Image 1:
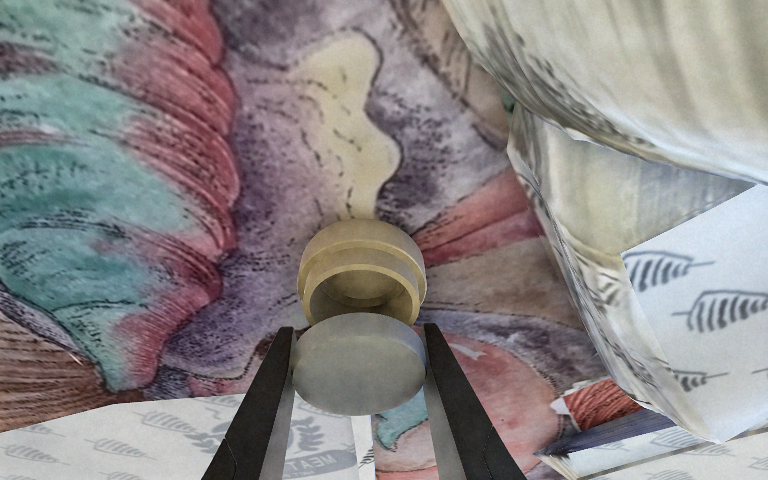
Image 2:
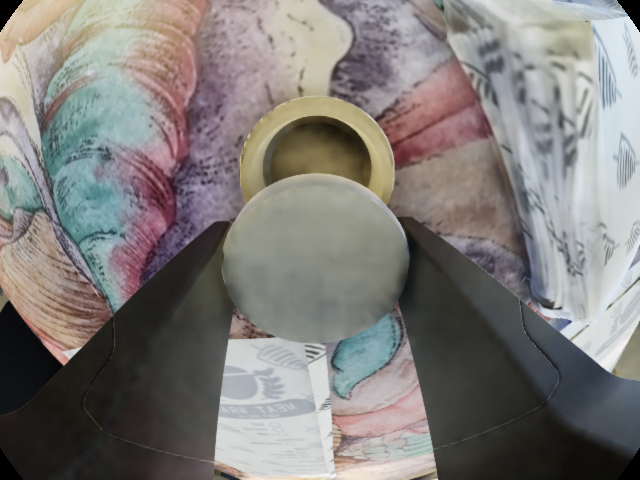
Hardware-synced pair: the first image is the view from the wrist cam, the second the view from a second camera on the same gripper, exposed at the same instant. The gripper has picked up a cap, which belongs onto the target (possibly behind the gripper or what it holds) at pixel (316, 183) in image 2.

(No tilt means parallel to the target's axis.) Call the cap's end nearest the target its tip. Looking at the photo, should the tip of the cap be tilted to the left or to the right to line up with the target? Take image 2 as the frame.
To the right.
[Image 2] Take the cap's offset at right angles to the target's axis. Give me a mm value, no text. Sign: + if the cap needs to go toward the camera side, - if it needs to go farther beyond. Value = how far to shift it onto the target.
16.4
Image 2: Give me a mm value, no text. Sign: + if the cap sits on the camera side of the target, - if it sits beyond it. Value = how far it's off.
-16.4
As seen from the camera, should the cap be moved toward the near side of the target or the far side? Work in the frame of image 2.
near
